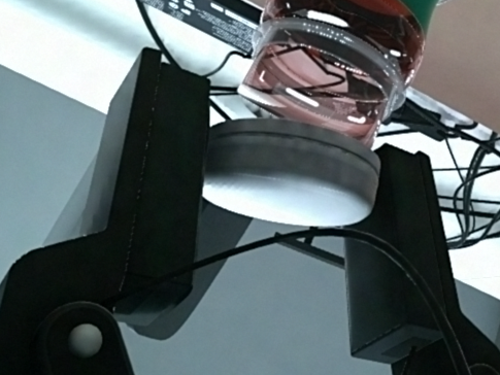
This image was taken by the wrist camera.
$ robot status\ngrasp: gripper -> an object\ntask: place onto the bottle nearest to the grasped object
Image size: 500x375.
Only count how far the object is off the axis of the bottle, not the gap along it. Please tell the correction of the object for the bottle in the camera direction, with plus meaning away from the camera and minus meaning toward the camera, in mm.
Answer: +6.5 mm
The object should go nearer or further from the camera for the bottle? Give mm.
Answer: Further, 6.5 mm.
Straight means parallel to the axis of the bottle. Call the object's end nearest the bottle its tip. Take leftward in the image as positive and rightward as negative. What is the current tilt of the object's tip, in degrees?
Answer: 14°
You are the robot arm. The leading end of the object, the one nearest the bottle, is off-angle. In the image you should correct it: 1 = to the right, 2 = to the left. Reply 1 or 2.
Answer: 1
